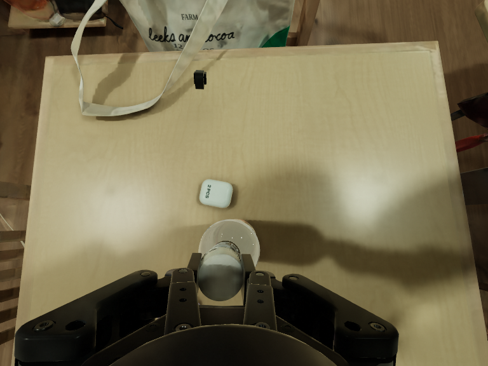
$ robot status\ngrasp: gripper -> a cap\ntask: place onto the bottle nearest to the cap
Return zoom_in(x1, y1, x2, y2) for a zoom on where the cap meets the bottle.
zoom_in(170, 210, 270, 310)
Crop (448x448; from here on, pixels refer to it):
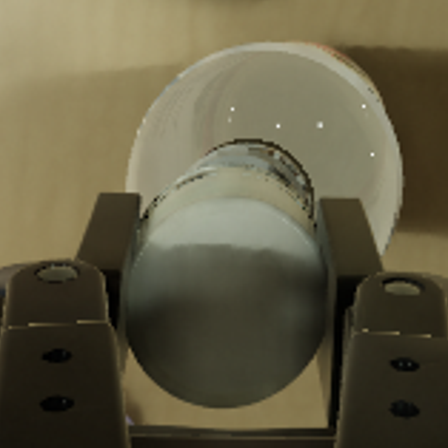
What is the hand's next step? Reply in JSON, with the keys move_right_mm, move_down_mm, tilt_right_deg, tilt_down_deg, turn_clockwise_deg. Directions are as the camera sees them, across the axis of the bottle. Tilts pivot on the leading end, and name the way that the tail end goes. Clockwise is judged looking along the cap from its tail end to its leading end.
{"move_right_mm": 0.0, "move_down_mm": -3.3, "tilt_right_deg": -7, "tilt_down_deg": -4, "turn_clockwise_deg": 0}
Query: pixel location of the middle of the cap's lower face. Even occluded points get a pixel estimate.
(227, 259)
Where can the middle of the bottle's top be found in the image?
(236, 224)
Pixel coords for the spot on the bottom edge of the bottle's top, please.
(235, 297)
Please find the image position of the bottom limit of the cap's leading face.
(225, 357)
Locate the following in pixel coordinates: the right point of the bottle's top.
(305, 225)
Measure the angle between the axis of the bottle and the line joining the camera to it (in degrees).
11 degrees
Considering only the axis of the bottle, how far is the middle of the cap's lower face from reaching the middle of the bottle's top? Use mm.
Can't tell exactly from nearly end-on: roughly 11 to 32 mm. A look from the side would help.
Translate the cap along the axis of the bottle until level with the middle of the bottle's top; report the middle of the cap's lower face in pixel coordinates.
(236, 243)
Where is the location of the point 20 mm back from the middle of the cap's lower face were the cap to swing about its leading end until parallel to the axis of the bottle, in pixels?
(210, 286)
